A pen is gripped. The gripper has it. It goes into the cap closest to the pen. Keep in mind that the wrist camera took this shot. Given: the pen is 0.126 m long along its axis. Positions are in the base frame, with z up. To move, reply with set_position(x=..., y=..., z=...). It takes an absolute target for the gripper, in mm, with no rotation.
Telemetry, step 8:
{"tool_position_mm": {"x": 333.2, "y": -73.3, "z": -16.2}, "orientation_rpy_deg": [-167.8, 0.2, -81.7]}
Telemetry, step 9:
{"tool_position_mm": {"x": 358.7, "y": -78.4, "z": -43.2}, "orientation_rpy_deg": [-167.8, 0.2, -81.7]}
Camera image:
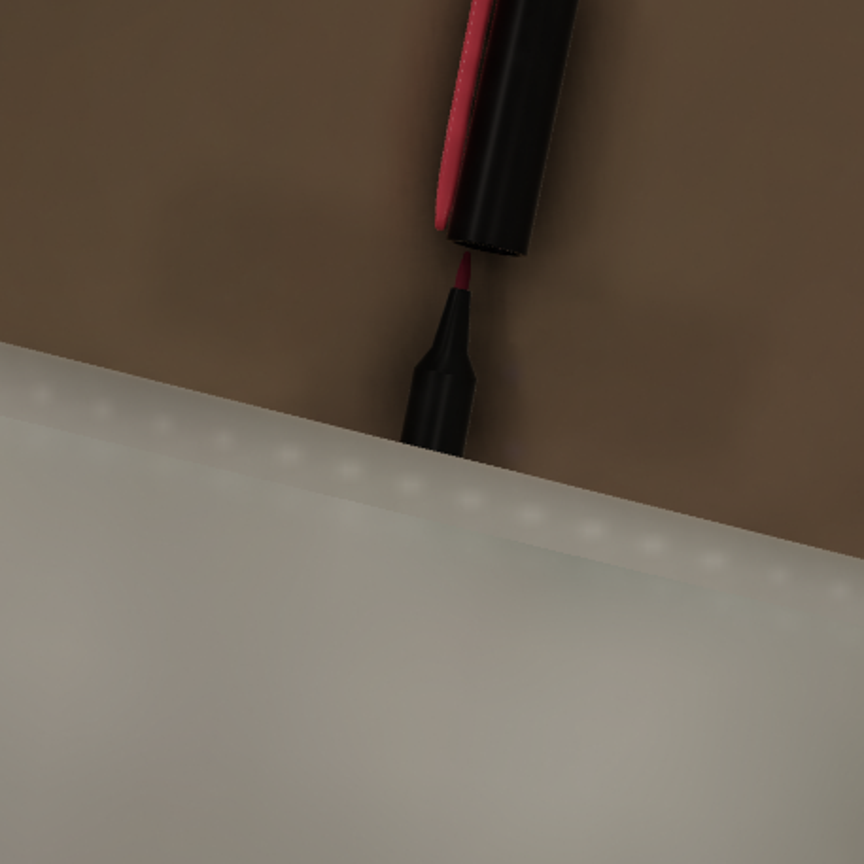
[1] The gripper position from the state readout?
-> {"x": 358.7, "y": -78.4, "z": -43.2}
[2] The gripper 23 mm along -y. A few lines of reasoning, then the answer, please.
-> Now at {"x": 358.7, "y": -78.4, "z": -43.2}
Move by {"x": 0.0, "y": -23.0, "z": 0.0}
x: 358.7 + 0.0 = 358.7
y: -78.4 - 23.0 = -101.4
z: -43.2 + 0.0 = -43.2
Answer: set_position(x=358.7, y=-101.4, z=-43.2)
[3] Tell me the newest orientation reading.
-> [-167.8, 0.2, -81.7]
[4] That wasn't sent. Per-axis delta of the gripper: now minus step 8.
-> {"x": 25.5, "y": -5.1, "z": -27.0}
